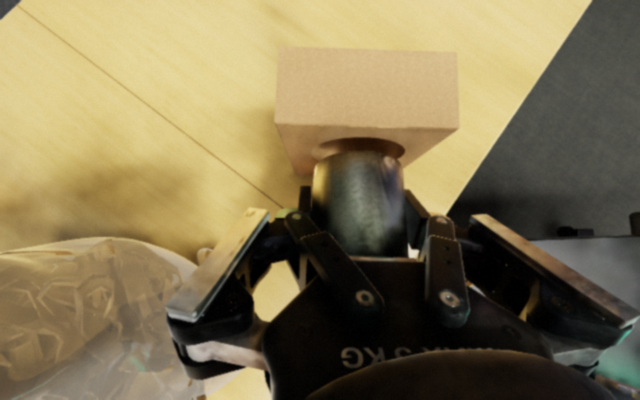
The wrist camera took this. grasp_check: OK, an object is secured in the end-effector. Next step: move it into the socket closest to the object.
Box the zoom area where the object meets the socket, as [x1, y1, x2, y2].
[270, 90, 460, 280]
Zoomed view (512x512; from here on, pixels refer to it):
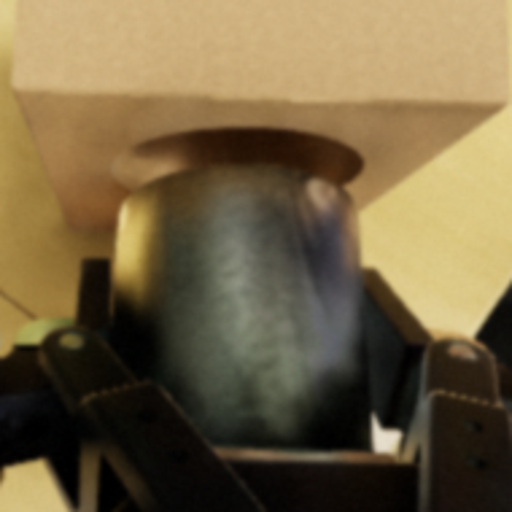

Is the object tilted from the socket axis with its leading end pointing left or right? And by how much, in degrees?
0 degrees

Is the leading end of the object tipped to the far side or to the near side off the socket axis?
Far side

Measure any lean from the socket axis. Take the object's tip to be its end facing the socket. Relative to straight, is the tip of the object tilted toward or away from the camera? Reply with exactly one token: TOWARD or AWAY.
AWAY

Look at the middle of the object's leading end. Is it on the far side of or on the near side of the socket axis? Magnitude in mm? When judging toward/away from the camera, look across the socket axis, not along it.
Far side, 3.1 mm

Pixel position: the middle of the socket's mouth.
[234, 173]

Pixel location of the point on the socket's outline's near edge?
[234, 127]

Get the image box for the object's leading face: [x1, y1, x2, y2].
[123, 159, 353, 245]

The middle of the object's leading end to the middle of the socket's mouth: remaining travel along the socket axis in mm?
8.1 mm

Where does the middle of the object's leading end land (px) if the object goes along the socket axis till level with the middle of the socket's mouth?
[236, 177]

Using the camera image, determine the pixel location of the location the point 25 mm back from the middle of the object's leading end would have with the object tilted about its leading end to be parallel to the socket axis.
[234, 311]
